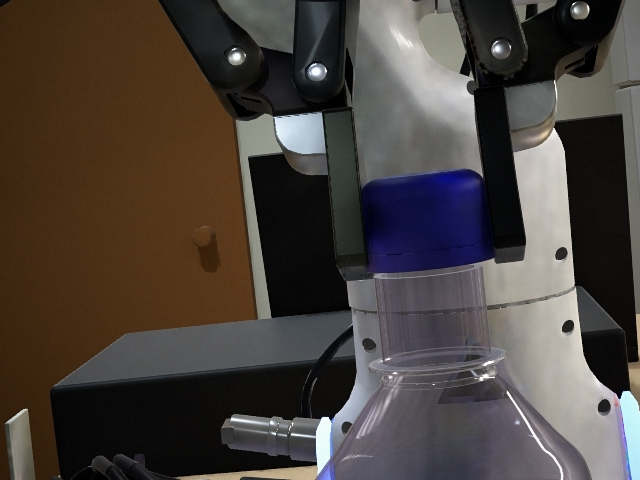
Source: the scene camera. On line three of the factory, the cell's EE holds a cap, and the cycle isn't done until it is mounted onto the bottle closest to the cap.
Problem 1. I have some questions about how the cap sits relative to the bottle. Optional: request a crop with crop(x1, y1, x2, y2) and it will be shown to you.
crop(350, 60, 590, 300)
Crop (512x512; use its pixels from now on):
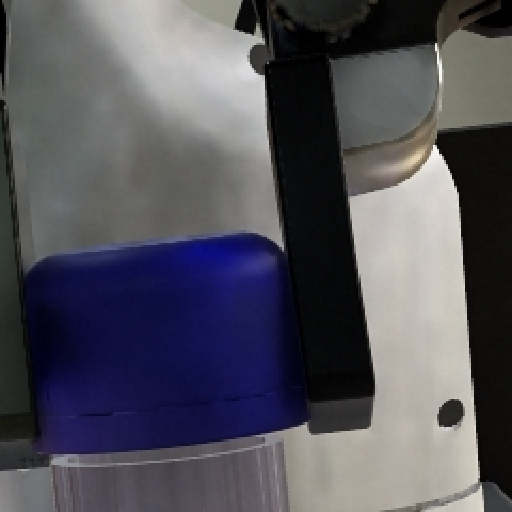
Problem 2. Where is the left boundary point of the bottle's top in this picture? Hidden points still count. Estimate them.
(48, 462)
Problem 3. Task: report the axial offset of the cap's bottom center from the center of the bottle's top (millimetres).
2
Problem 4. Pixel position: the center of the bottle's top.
(166, 450)
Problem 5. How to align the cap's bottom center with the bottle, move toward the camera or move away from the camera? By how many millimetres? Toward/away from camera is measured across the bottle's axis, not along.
Can't tell exactly from this view: somewhere between 2 mm toward and 9 mm away. A closer look or another angle would help.
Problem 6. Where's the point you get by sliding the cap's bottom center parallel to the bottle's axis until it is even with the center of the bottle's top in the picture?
(173, 450)
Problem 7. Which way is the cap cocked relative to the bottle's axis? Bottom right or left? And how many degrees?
1° right
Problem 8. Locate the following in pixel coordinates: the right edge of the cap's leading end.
(313, 418)
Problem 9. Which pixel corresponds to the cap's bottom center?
(171, 434)
